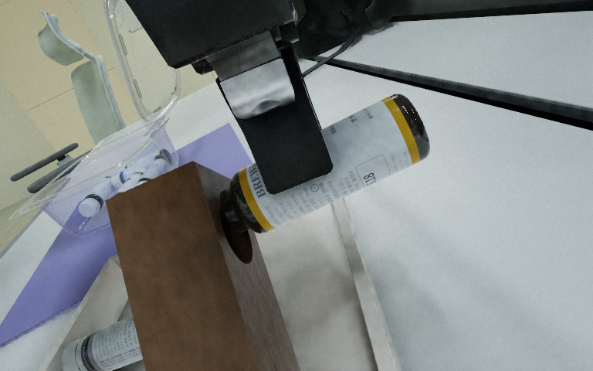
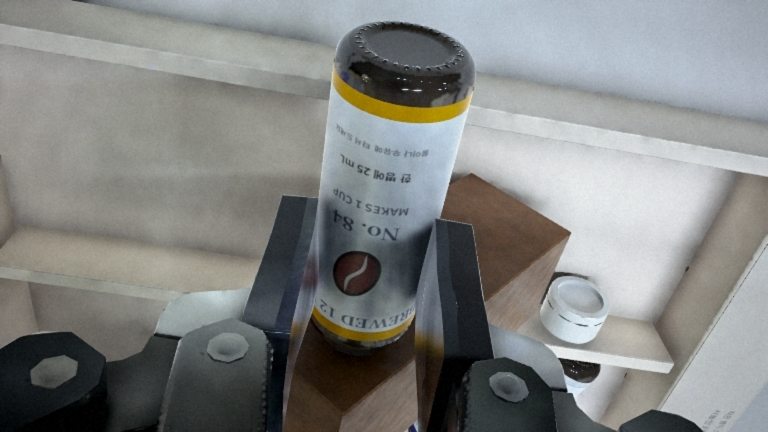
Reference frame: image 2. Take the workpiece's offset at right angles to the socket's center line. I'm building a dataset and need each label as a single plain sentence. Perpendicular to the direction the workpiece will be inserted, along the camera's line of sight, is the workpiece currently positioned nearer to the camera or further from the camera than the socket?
It is positioned nearer to the camera.
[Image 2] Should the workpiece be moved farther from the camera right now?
Yes
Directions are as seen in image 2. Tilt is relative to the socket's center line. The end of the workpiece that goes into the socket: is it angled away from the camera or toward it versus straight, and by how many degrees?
Away from the camera, 2.3°
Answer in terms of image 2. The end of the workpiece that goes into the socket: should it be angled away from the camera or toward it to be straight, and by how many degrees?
Toward the camera, 2.3°
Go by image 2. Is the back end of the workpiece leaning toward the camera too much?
Yes
